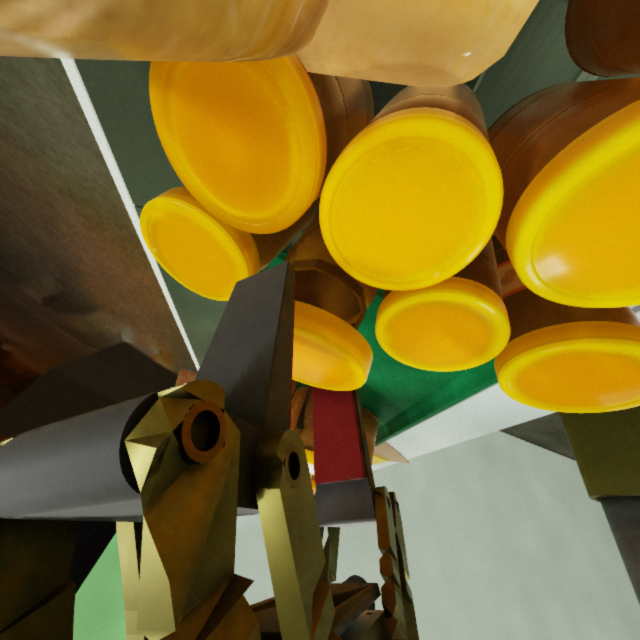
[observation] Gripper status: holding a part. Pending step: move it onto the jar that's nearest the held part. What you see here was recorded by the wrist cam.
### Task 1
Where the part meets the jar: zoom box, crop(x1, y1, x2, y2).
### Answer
crop(200, 190, 440, 430)
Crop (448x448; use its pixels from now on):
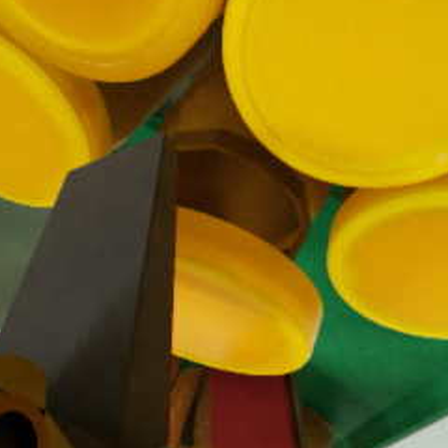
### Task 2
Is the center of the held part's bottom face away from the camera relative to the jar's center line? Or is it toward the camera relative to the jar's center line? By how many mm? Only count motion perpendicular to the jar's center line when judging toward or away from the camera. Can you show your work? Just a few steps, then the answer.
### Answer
Leading end at (200, 283), jar at (216, 219)
Gap along the axis ≈ 26.6 mm
Pushed straight on, it lands at (231, 210)
Its miss has a component of 14.7 px toward the camera
Scale that way ≈ 2.4 px/mm
Offset = 14.7 / 2.4 = 6.1 mm
=> 6.1 mm toward
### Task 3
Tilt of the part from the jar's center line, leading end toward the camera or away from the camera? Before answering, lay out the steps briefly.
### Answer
If it were straight, the part would be seen about 56° from end-on
It's seen about 65° from end-on
Its rear end leans 65 - 56 = 9° away from the camera, so its leading end points toward the camera
=> toward
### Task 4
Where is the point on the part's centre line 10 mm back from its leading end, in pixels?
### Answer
(185, 320)
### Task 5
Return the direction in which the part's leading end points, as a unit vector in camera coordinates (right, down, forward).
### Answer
[0.32, -0.79, 0.51]
